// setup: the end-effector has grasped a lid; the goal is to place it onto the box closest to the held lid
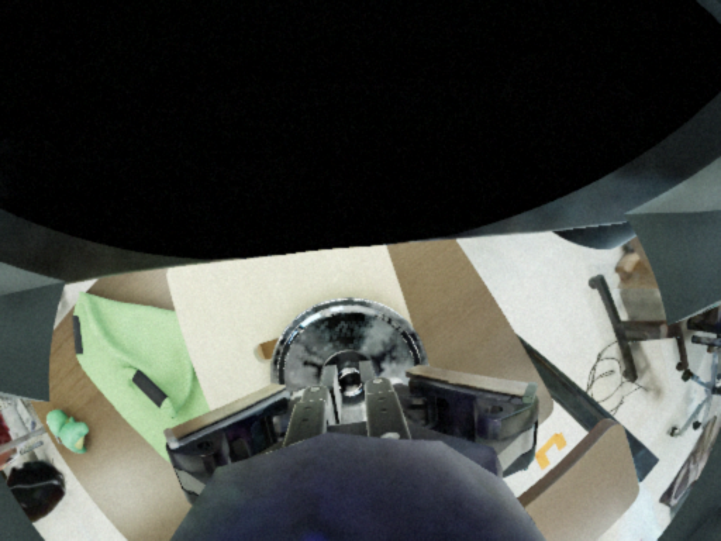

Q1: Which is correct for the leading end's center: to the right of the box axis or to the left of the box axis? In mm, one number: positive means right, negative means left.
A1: 33.8

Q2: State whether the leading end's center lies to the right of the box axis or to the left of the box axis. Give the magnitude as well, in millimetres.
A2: right, 33.8 mm

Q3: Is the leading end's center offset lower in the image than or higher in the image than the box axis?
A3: lower

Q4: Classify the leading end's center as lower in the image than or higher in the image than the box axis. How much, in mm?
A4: lower, 17.3 mm

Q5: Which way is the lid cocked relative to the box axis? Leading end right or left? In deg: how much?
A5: 0°

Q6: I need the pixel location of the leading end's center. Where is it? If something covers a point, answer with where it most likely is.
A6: (349, 377)

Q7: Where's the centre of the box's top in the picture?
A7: (295, 346)

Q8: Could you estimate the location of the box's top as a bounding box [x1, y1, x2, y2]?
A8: [163, 195, 440, 470]

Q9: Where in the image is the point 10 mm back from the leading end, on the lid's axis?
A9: (350, 381)

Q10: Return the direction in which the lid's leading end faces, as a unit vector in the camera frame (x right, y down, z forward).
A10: [-0.05, 0.07, 1.00]

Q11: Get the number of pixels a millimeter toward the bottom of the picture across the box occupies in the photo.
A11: 1.6

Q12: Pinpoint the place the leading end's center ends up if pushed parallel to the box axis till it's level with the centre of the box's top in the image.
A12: (349, 373)

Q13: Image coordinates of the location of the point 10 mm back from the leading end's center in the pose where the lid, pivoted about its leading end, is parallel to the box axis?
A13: (350, 381)

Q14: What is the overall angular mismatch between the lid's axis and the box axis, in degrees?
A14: 1°
